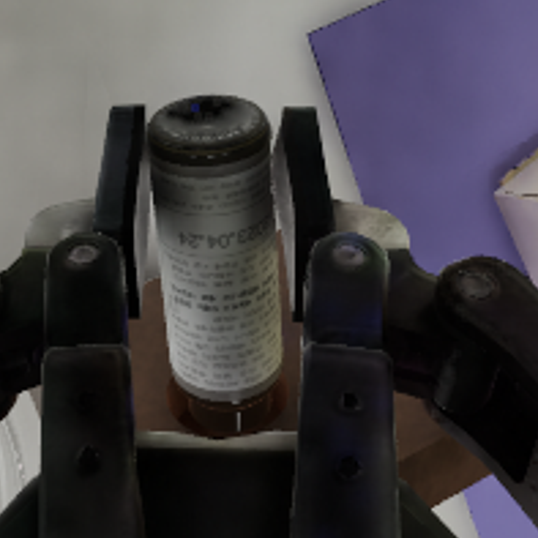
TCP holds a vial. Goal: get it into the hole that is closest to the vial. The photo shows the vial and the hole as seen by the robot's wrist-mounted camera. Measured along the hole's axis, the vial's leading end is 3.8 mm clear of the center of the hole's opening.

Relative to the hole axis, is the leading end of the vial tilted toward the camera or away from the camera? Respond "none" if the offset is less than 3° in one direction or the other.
none
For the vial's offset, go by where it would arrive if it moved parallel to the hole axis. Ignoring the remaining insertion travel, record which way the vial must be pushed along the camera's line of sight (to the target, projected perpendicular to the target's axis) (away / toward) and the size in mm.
Away, 7.6 mm
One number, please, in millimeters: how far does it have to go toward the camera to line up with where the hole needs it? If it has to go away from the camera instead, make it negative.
-7.6 mm
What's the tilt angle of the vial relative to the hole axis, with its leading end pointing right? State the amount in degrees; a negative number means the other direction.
0
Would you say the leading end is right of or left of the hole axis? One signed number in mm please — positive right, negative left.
0.5
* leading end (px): (230, 401)
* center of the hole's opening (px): (227, 390)
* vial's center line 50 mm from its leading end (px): (214, 207)
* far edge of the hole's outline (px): (223, 349)
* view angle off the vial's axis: 47°
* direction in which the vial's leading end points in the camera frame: [0.09, 0.92, 0.38]
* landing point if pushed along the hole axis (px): (231, 414)
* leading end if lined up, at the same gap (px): (225, 377)
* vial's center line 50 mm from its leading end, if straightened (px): (212, 208)
